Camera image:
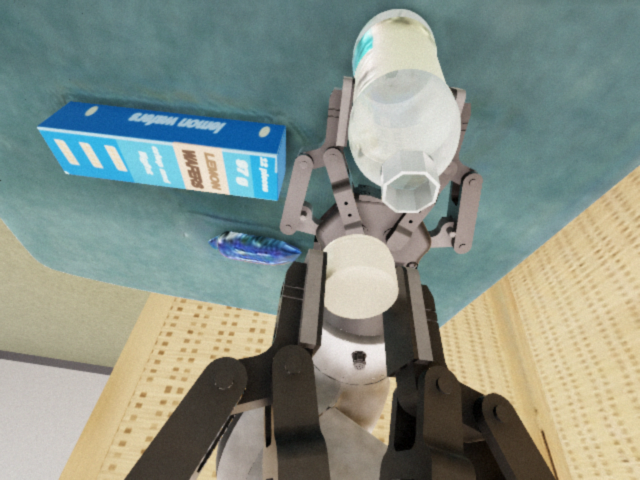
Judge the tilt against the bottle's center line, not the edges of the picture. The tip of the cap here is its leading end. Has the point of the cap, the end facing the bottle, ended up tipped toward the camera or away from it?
Away from it
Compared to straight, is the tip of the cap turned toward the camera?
No
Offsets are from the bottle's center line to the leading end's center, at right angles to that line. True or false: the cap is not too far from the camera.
False
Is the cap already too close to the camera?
No
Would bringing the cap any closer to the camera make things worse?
No
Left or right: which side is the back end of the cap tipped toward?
Right
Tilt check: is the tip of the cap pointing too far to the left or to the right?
left
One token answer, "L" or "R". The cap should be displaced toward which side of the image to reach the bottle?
R
